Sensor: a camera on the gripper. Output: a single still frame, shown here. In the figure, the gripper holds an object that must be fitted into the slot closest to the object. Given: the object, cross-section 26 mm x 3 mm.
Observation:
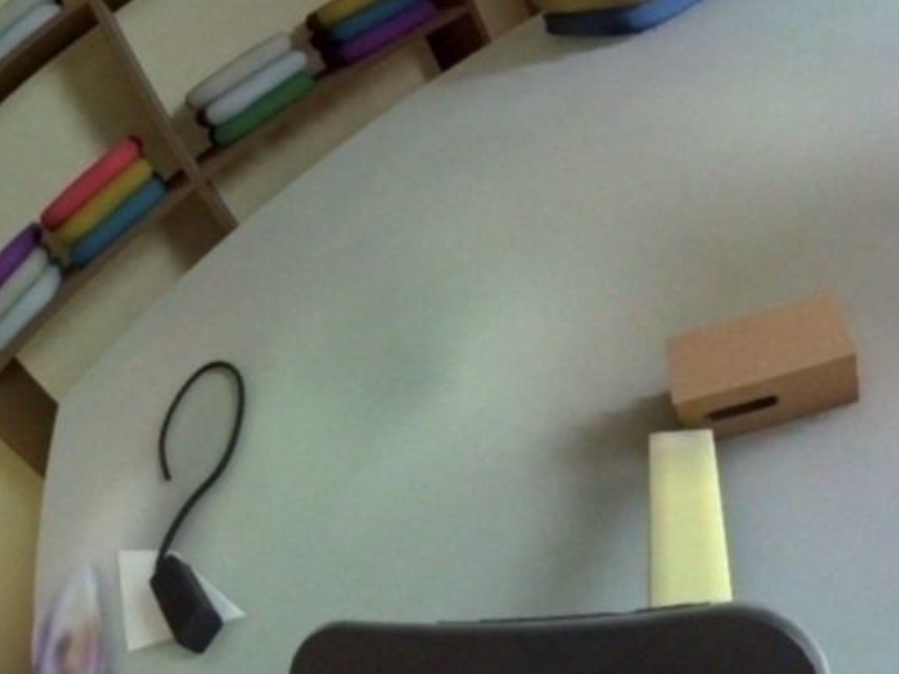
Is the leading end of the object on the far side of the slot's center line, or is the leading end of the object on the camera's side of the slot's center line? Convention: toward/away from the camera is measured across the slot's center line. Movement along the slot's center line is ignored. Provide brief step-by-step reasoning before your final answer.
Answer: Leading end at (680, 434), slot at (741, 409)
Gap along the axis ≈ 3.9 mm
Pushed straight in, it lands at (679, 426)
Its miss has a component of 6.2 px away from the camera
Scale that way ≈ 1.45 px/mm
Offset = 6.2 / 1.45 = 4.3 mm
Final answer: Far side
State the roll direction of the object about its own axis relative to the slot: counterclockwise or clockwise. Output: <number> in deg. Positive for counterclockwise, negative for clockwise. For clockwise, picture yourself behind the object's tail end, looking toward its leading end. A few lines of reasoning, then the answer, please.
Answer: Across its leading end, its midline runs from (648, 436) to (711, 431)
Matched to the slot, that would run from (649, 441) to (710, 426)
So it's rolled about 13° clockwise
Final answer: -13
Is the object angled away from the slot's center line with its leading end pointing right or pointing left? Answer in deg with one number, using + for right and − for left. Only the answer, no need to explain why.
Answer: 1
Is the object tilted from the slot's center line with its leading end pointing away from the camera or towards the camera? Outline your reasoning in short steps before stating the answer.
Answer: If it were straight, the object would be seen about 54° from end-on
It's seen about 42° from end-on
Its tail end leans 54 - 42 = 12° towards the camera, so its leading end points away from the camera
Final answer: Away
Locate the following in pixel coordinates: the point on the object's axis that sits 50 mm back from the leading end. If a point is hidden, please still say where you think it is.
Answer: (685, 528)
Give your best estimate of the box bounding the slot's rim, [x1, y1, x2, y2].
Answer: [704, 394, 778, 423]
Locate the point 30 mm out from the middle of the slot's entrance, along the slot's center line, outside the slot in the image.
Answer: (754, 470)
